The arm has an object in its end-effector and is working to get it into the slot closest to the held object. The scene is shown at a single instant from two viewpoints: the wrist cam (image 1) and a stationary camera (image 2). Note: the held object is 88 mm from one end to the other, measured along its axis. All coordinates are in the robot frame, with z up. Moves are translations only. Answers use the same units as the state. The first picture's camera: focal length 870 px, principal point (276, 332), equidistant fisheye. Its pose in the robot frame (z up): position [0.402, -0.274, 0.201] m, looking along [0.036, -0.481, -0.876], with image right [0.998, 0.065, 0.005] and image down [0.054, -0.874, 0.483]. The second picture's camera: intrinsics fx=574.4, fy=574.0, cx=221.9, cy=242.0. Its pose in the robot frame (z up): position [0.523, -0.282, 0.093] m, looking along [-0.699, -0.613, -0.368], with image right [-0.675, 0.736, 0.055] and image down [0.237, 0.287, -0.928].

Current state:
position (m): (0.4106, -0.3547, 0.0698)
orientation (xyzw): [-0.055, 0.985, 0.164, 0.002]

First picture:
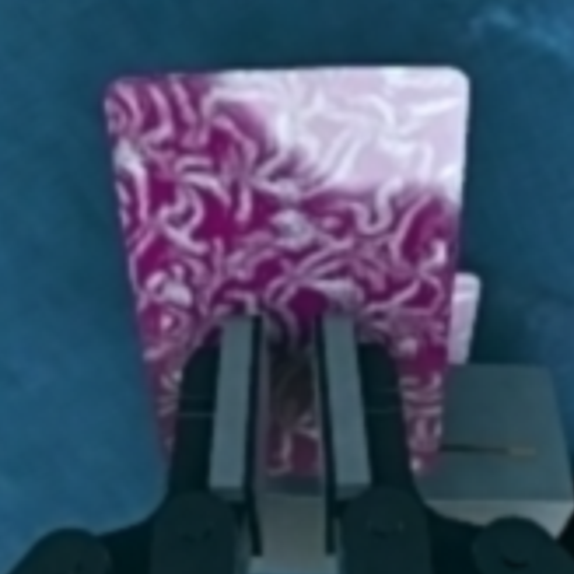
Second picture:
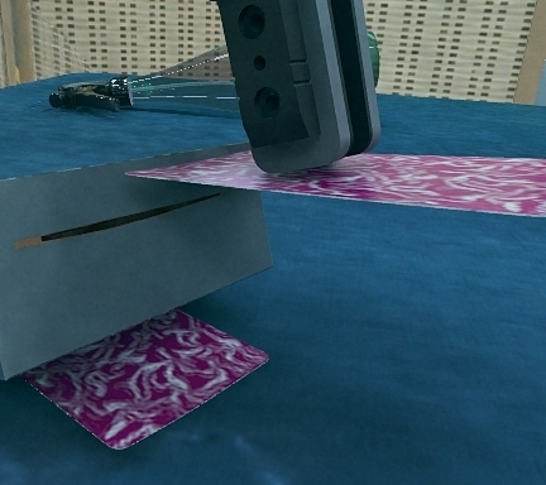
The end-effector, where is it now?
(0.4106, -0.3547, 0.0698)
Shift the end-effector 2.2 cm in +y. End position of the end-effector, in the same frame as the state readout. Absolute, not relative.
(0.4106, -0.3327, 0.0698)
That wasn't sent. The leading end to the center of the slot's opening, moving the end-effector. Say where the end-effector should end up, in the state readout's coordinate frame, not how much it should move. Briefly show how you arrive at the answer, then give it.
Now at (0.4106, -0.3547, 0.0698)
Move by (0.0190, 0.0007, -0.0112)
x: 0.4106 + 0.0190 = 0.4296
y: -0.3547 + 0.0007 = -0.3540
z: 0.0698 - 0.0112 = 0.0586
Answer: (0.4296, -0.3540, 0.0586)
